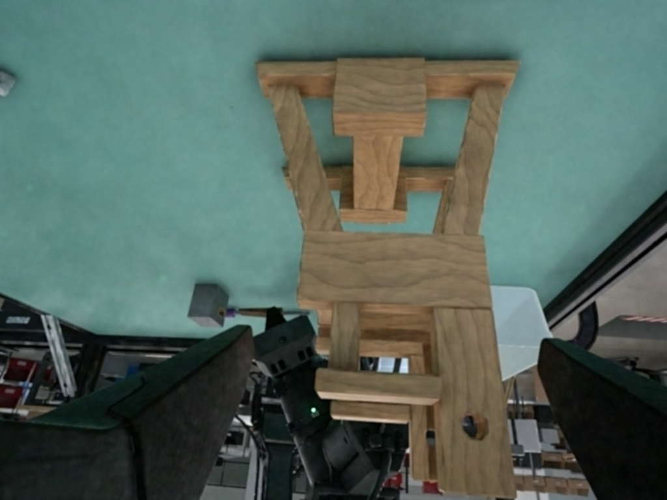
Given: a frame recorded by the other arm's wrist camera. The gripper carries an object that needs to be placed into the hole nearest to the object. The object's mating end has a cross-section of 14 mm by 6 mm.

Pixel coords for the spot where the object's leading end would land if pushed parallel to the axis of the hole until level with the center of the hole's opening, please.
(222, 311)

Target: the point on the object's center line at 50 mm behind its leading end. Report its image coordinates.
(279, 313)

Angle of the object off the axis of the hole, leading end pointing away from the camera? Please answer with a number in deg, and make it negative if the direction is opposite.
-1

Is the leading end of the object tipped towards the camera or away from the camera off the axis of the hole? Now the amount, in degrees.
towards, 1°

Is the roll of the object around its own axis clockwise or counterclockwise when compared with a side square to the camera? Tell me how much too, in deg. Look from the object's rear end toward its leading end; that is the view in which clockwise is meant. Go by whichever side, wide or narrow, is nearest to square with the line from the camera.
Unclear from this view: somewhere between 51° clockwise and 10° clockwise. A closer look or another angle would help.

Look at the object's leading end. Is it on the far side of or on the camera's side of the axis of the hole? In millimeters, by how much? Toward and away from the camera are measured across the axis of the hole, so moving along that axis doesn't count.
Unclear from this view: probably between 3.0 mm to the camera's side and 10.0 mm to the far side. A closer look or another angle would help.

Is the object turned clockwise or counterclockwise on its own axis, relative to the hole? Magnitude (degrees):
Can't tell exactly from this view: somewhere between 35° clockwise and 5° counterclockwise. A closer look or another angle would help.

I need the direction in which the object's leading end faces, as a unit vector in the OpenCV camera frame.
[-0.99, -0.01, 0.12]

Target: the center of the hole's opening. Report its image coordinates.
(221, 312)

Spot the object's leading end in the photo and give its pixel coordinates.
(239, 312)

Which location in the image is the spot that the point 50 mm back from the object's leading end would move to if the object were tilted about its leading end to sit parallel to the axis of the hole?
(279, 313)

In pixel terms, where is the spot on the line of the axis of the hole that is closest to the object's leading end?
(238, 313)
